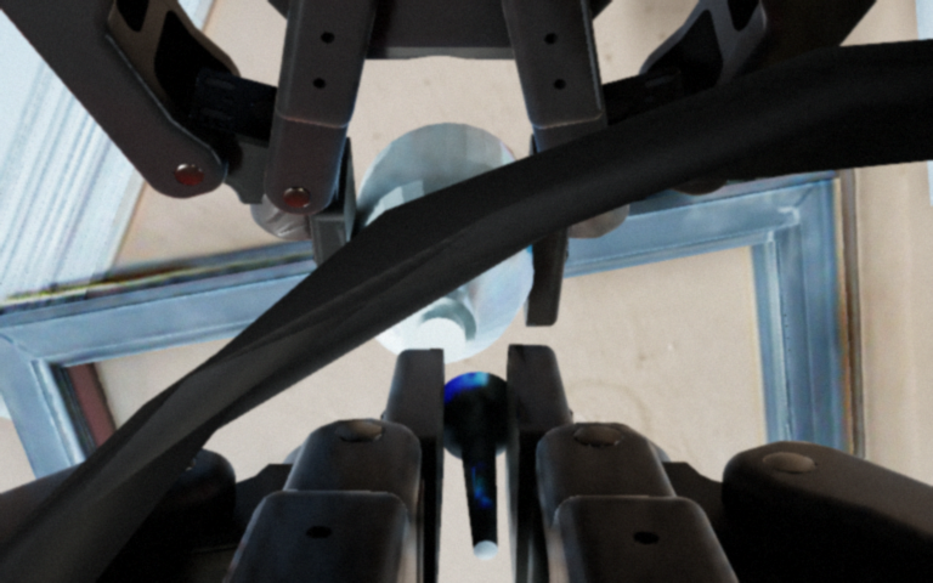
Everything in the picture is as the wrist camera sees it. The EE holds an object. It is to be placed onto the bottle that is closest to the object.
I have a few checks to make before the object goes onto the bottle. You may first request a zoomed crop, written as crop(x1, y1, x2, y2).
crop(270, 223, 630, 583)
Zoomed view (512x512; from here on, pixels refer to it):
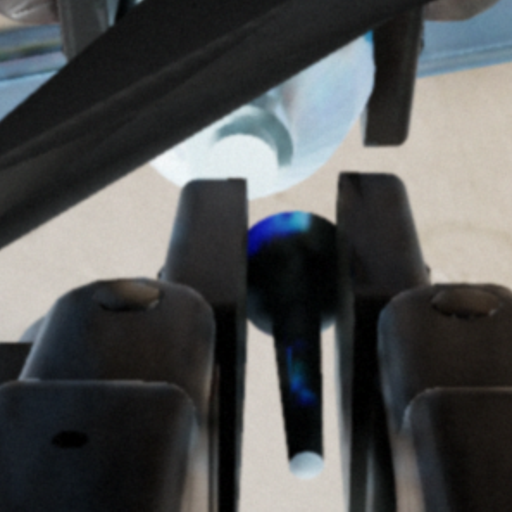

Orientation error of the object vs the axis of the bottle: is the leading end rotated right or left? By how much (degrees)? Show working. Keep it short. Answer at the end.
Leading end at [292, 264]
30 mm back along its center line: [308, 460]
If it were straight, that would be at [303, 437]
The difference has a component of 3.9 px right
At about 11.61 px/mm, that's 3.9 / 11.61 = 0.3 mm
Its tail end leans asin(0.3 / 30) = 1° that way, so its leading end points left
Final answer: 1° left

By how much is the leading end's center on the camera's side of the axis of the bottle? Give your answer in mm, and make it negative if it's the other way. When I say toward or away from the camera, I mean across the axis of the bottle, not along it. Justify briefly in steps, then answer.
Leading end at [292, 264], bottle at [240, 168]
Gap along the axis ≈ 27.2 mm
Pushed straight on, it lands at [285, 152]
Its miss has a component of 13.9 px towards the camera
Scale that way ≈ 7.54 px/mm
Offset = 13.9 / 7.54 = 1.8 mm
Final answer: 1.8

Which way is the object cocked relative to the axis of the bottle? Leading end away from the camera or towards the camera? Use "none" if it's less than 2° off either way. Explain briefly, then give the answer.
Leading end at [292, 264]
30 mm back along its center line: [308, 460]
If it were straight, that would be at [303, 437]
The difference has a component of 24.0 px away from the camera
At about 9.67 px/mm, that's 24.0 / 9.67 = 2.5 mm
Its tail end leans asin(2.5 / 30) = 5° that way, so its leading end points towards the camera
Final answer: towards
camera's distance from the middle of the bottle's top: 18.5 cm
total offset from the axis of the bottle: 5.7 mm
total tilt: 5°
